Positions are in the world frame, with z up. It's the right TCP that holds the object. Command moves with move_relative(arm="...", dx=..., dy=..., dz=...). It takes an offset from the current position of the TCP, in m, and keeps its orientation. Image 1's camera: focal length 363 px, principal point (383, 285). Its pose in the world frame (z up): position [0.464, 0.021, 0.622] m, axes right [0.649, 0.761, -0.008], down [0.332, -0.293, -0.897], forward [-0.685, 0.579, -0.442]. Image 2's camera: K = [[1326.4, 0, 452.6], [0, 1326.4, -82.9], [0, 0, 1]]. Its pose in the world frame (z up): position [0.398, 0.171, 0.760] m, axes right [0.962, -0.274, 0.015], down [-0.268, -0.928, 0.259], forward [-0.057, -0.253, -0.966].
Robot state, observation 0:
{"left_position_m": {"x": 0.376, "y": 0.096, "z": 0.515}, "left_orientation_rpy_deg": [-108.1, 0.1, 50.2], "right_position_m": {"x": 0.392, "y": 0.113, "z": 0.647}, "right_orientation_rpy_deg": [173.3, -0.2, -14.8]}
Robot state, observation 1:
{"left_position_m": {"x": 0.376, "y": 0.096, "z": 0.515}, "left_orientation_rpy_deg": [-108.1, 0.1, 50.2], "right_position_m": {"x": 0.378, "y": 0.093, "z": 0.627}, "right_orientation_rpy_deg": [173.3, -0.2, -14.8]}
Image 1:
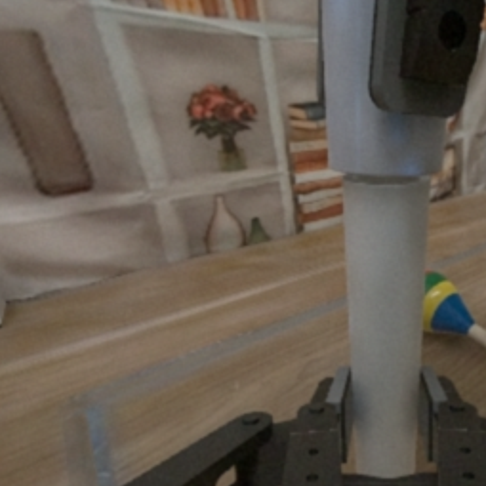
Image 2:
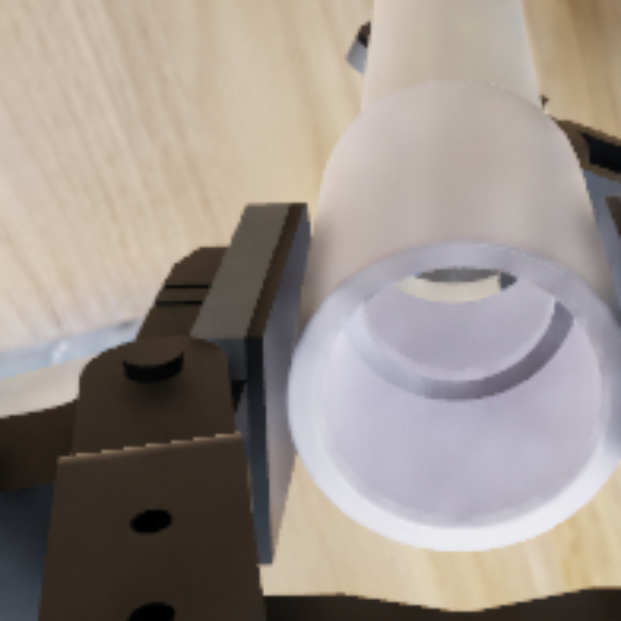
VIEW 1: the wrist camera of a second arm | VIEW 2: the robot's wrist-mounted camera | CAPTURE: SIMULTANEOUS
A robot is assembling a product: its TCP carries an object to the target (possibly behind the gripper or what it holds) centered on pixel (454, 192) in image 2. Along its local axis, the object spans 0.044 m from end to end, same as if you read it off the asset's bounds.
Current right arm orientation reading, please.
[173.3, -0.2, -14.8]

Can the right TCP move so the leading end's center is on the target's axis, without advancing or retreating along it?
move_relative(arm="right", dx=0.000, dy=0.000, dz=0.000)
